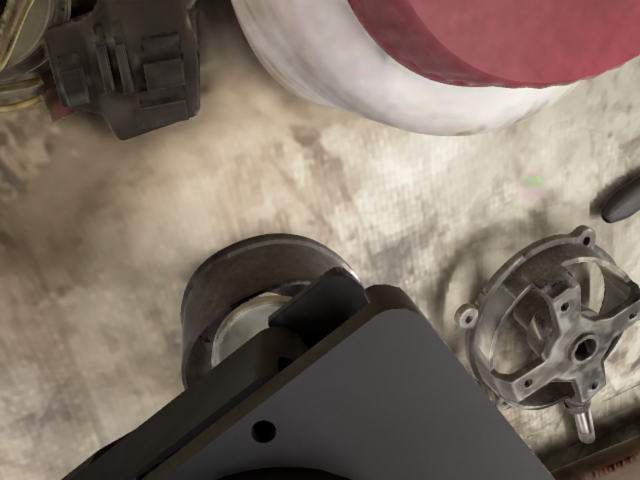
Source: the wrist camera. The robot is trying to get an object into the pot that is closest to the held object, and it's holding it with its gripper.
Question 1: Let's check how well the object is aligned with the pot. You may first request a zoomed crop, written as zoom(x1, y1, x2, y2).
zoom(100, 150, 430, 480)
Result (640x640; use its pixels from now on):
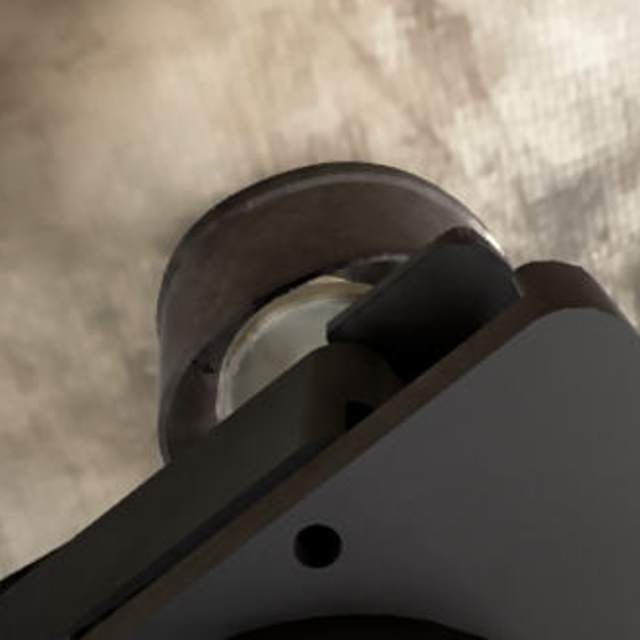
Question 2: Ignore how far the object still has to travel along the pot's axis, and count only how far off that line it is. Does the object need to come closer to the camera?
No.
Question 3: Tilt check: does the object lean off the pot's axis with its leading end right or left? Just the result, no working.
right
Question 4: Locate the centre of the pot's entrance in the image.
(358, 432)
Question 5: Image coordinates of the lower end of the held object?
(338, 391)
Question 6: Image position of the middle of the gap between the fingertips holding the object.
(350, 404)
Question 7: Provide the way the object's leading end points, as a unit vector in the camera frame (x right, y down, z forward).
[-0.13, -0.32, 0.94]
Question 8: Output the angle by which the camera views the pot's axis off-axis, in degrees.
34°
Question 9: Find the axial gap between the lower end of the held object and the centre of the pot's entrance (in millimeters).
4.7 mm
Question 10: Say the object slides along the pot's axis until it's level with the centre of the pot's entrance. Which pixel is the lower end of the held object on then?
(333, 378)
